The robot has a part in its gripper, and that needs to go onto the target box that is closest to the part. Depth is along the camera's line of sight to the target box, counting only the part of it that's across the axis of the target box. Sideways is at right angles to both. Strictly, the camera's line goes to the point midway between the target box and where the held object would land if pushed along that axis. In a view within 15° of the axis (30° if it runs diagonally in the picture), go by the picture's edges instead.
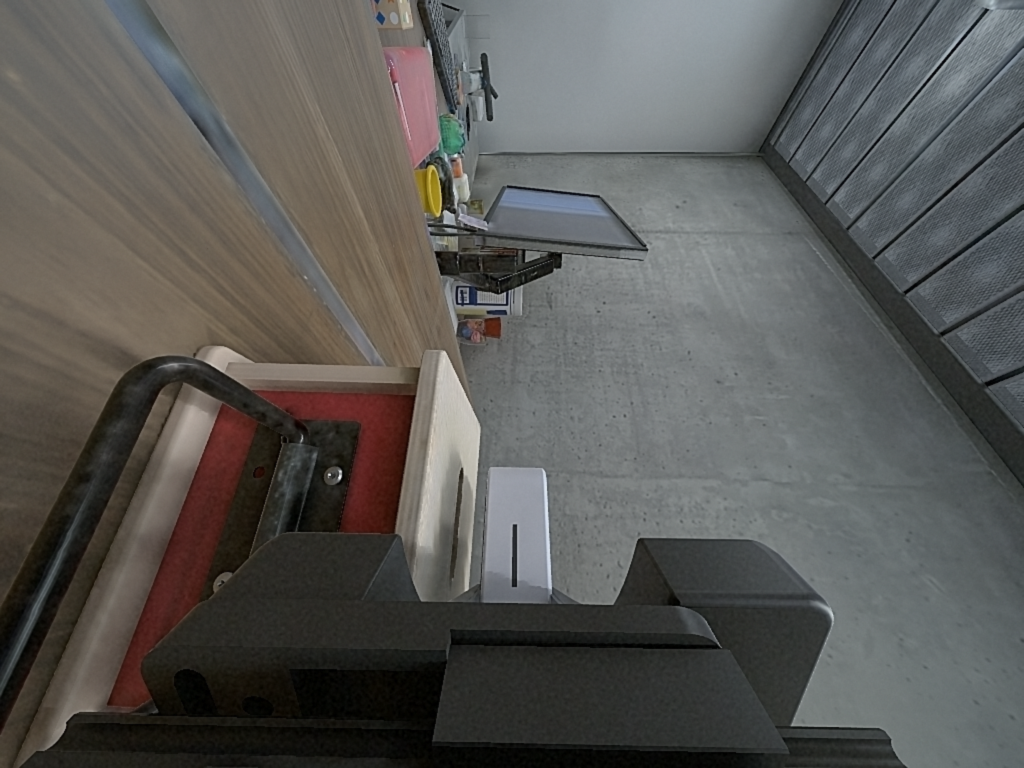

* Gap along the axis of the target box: 20.1 mm
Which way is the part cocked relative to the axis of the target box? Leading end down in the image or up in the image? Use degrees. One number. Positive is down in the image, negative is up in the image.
1
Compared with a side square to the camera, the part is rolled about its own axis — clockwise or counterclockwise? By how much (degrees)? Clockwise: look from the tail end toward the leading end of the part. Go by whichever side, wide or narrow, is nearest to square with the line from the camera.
5 degrees clockwise
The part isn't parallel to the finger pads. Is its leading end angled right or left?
Left
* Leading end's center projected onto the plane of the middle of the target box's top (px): [450, 563]
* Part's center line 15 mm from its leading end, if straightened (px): [516, 567]
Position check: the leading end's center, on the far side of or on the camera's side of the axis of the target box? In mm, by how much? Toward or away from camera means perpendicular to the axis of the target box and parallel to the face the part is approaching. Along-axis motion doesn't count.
Can't tell exactly from this view: probably between 19.0 mm to the camera's side and 5.0 mm to the camera's side. I'd look again from closer, or from another side.
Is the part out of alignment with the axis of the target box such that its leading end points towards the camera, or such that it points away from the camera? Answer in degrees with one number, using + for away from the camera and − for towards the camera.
-1
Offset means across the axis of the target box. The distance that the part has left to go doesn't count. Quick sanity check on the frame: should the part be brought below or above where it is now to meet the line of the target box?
Above
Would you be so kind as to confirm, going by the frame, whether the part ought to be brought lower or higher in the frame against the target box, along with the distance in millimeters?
Higher, 21.2 mm
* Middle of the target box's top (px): [457, 521]
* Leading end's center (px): [488, 565]
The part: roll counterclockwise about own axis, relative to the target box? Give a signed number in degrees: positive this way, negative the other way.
-13
